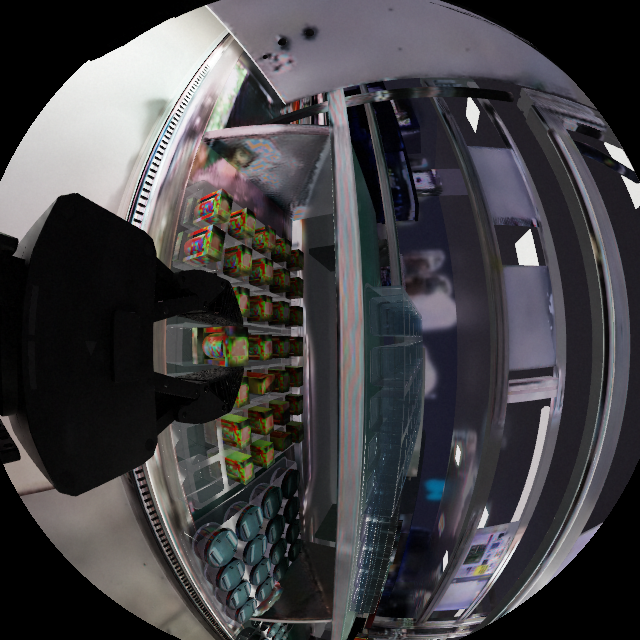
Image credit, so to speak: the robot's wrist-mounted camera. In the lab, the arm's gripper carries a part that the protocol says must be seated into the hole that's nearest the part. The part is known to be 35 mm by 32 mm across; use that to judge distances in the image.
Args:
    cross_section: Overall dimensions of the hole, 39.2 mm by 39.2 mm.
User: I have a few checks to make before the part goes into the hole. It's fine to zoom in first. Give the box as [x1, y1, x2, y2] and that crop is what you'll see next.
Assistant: [160, 270, 280, 390]
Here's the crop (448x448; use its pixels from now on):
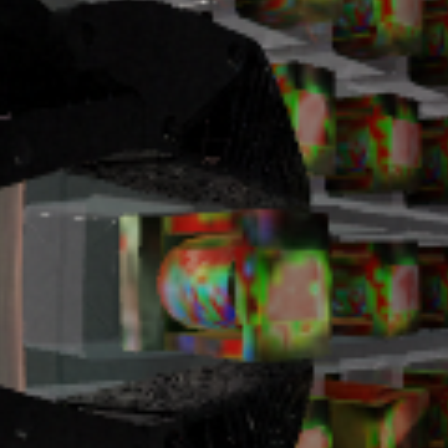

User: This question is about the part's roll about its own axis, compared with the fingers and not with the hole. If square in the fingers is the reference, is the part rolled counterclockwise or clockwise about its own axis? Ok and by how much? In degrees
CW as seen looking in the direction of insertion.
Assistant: 0 deg

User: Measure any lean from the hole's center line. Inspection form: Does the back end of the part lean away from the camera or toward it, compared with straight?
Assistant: The back end leans 11° toward the camera.

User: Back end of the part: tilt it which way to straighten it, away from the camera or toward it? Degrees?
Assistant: Away from the camera, 11°

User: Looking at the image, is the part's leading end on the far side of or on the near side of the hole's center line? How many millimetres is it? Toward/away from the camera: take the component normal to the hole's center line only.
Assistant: Far side, 5 mm

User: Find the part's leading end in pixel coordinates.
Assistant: (170, 282)

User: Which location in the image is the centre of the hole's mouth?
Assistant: (145, 280)

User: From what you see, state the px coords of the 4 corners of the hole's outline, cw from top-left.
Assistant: (87, 193), (201, 207), (199, 355), (84, 362)

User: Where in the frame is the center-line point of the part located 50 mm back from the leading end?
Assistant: (289, 285)

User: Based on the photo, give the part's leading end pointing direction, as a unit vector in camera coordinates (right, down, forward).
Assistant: [-0.86, 0.06, 0.51]

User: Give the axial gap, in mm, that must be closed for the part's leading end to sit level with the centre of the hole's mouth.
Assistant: 5 mm

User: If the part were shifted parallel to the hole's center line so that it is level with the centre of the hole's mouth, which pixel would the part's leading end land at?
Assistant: (158, 281)
